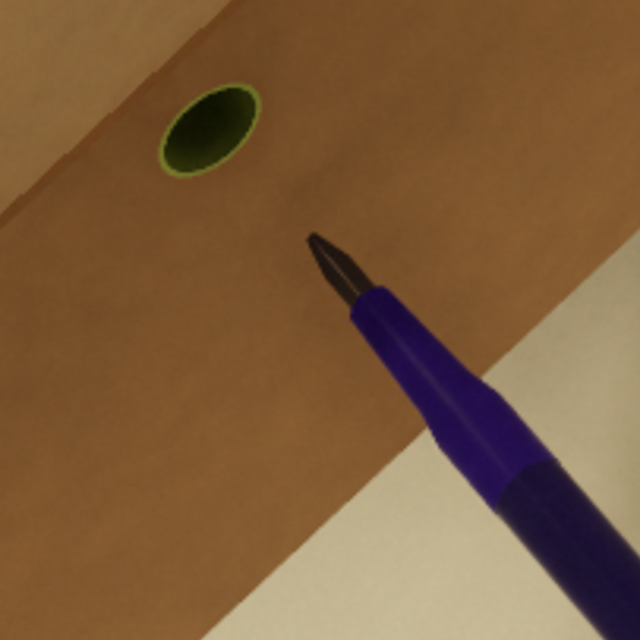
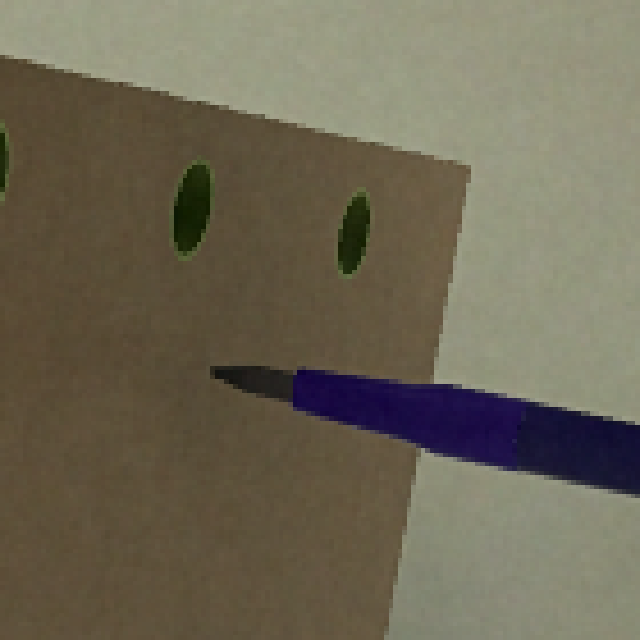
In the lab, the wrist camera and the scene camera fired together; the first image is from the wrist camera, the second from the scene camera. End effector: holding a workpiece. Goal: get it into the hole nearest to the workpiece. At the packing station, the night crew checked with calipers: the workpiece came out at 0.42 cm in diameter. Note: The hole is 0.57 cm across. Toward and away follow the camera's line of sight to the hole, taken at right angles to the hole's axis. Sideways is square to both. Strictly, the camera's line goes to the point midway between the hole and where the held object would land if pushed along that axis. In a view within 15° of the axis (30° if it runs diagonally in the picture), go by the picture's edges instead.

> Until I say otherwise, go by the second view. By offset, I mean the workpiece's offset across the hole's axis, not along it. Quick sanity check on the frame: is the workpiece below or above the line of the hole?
Below
